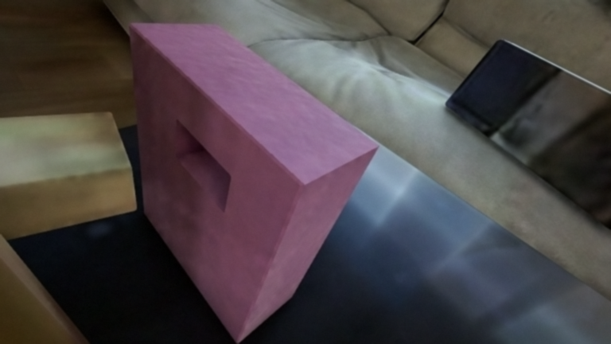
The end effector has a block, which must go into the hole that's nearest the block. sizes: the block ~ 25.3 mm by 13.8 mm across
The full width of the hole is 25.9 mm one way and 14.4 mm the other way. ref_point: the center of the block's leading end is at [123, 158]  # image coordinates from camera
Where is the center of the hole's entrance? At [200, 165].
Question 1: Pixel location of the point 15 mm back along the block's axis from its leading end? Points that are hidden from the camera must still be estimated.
[47, 169]
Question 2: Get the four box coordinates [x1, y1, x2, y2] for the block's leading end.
[111, 110, 137, 211]
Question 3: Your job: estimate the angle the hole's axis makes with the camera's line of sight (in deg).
65
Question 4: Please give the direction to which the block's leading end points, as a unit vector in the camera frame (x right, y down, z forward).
[0.79, -0.18, 0.58]
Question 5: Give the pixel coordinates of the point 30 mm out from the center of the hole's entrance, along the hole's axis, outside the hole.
[68, 209]
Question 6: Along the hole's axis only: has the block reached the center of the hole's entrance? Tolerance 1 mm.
No
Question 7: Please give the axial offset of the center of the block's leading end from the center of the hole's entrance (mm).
15
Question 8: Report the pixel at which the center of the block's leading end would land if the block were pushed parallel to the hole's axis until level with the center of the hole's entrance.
[180, 143]
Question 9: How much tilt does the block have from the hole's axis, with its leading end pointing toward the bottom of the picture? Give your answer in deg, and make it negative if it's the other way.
+9
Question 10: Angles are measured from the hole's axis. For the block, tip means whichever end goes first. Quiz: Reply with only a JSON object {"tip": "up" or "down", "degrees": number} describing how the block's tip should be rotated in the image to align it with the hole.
{"tip": "up", "degrees": 9}
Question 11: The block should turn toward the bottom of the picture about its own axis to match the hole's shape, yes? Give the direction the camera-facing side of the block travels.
Yes
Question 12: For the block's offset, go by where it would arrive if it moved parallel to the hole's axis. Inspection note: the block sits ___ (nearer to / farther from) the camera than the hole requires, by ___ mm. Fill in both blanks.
Farther from, 7 mm
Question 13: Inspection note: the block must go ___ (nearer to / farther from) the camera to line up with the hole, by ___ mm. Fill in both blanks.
Nearer to, 7 mm
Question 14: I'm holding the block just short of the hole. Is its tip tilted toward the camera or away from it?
Toward the camera.
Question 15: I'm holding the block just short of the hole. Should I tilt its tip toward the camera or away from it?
Away from the camera.
